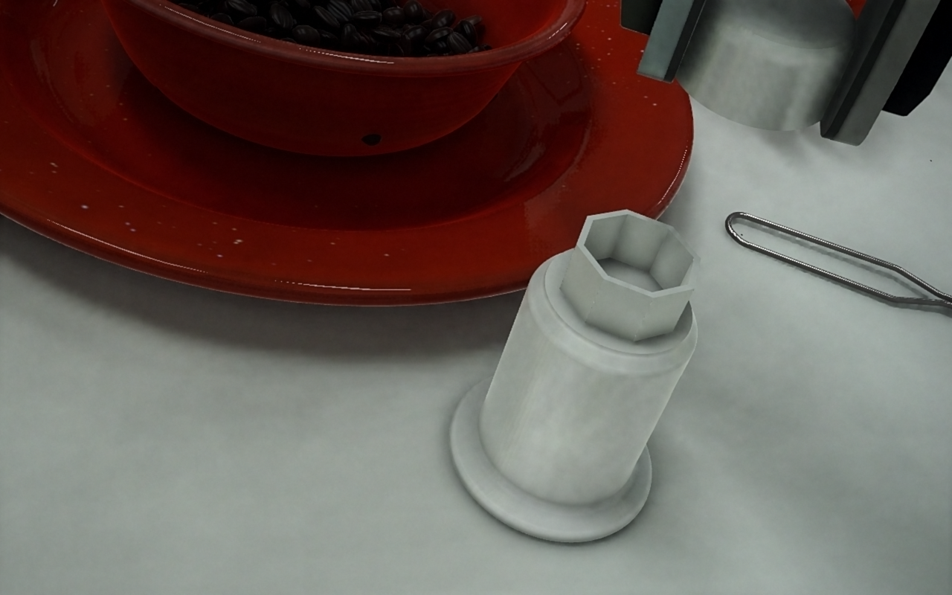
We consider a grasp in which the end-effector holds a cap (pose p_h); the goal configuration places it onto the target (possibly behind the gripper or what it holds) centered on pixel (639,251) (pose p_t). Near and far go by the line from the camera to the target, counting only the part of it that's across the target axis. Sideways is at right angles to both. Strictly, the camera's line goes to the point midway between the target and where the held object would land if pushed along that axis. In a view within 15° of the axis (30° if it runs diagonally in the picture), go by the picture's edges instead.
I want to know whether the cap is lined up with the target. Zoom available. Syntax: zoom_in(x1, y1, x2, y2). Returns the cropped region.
zoom_in(522, 0, 952, 430)
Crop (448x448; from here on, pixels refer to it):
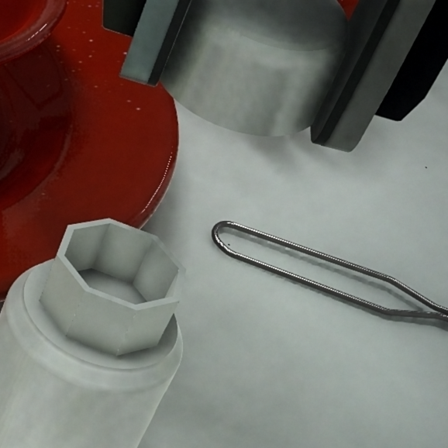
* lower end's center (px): (238, 78)
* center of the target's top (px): (122, 261)
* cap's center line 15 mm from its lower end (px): (270, 7)
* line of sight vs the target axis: 54°
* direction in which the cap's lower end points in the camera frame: [-0.16, 0.64, 0.75]
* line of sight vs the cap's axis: 58°
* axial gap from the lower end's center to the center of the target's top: 34.0 mm
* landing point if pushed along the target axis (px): (171, 220)

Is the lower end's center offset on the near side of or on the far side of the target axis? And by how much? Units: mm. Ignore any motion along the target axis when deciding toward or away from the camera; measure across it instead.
far side, 19.8 mm

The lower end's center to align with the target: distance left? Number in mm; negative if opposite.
5.3

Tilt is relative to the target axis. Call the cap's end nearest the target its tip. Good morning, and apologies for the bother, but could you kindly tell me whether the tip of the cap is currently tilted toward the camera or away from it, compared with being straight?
Away
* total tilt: 7°
